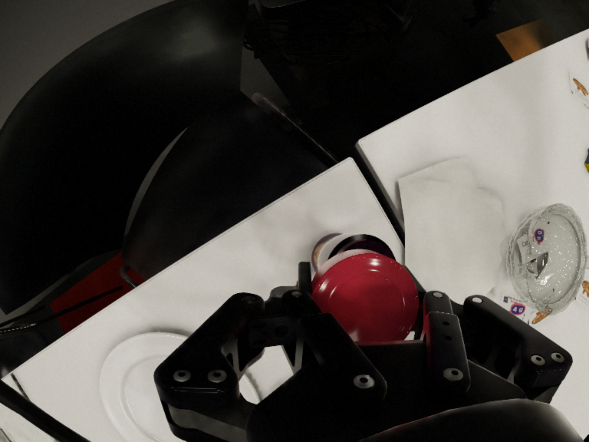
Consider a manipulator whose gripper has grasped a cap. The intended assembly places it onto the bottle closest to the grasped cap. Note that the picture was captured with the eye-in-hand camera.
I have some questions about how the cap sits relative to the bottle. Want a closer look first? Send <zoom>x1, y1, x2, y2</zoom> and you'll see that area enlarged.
<zoom>220, 170, 440, 390</zoom>
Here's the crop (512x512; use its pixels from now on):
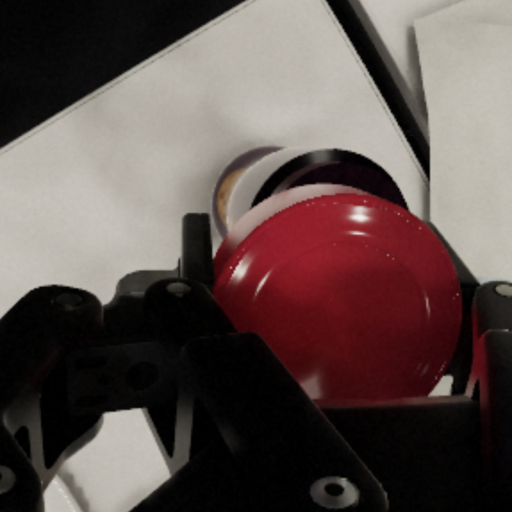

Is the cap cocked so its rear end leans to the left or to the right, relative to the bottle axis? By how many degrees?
4 deg left

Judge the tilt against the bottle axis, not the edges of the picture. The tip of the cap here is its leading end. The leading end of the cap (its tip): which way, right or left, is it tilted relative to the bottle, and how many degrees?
Right, 4°

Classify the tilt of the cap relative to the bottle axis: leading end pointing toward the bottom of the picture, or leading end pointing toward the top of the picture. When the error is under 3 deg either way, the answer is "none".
none

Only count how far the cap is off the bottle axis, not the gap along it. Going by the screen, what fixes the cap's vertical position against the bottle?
Bring it higher

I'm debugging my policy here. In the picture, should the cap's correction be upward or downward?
Upward

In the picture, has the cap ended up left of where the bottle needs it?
Yes

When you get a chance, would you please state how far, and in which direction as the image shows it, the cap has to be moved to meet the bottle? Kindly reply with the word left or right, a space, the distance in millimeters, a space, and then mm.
right 15.1 mm

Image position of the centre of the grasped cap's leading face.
[319, 298]

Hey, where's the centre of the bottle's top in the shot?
[341, 241]

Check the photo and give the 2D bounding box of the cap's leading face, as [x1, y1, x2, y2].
[205, 183, 428, 403]

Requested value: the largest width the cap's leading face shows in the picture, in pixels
229

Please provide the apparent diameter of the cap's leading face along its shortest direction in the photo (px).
213

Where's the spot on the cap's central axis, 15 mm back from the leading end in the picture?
[333, 317]

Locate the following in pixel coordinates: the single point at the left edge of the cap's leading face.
[204, 299]

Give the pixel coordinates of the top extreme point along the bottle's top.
[342, 161]

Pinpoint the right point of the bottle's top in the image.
[414, 238]

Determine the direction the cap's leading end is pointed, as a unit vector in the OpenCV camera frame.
[0.02, 0.00, 1.00]

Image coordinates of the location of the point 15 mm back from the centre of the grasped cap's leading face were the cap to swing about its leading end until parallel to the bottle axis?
[338, 314]
